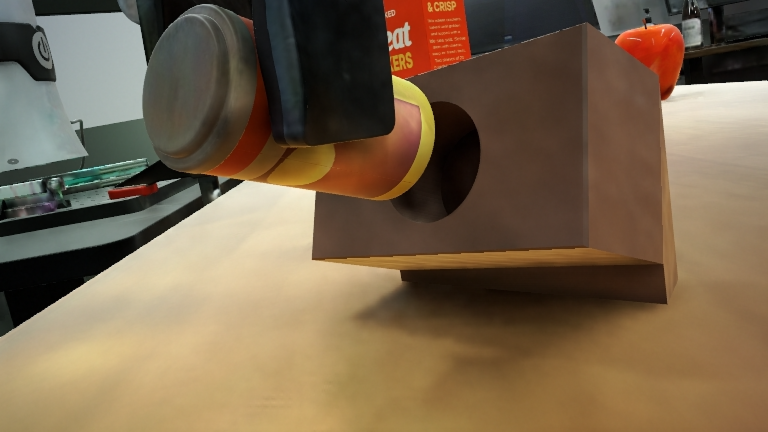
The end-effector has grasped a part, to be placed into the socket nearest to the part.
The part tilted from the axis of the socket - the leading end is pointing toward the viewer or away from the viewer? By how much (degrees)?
away, 4°
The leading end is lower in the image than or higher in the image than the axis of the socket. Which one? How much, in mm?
higher, 1.9 mm
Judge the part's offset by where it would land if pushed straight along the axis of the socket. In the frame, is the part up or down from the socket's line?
It's up from the line in the frame.
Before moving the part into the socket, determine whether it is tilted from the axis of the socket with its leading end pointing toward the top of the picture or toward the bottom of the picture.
up
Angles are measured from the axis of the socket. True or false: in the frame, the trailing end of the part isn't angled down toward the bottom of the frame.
False
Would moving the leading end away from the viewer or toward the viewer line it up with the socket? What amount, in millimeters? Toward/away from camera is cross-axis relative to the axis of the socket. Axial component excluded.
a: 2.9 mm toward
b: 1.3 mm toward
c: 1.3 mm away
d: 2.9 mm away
a
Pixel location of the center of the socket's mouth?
(429, 162)
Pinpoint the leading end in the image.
(387, 140)
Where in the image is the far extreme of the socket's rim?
(388, 148)
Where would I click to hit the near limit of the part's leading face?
(434, 154)
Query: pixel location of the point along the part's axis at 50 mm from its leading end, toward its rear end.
(181, 85)
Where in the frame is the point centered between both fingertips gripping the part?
(275, 148)
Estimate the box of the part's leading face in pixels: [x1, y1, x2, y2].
[343, 79, 437, 200]
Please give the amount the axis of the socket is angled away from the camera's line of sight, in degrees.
43°
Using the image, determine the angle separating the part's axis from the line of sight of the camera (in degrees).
43°
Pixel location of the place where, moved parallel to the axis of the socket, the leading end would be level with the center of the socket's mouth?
(423, 151)
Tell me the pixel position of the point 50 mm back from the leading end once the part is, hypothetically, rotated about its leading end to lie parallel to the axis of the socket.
(173, 71)
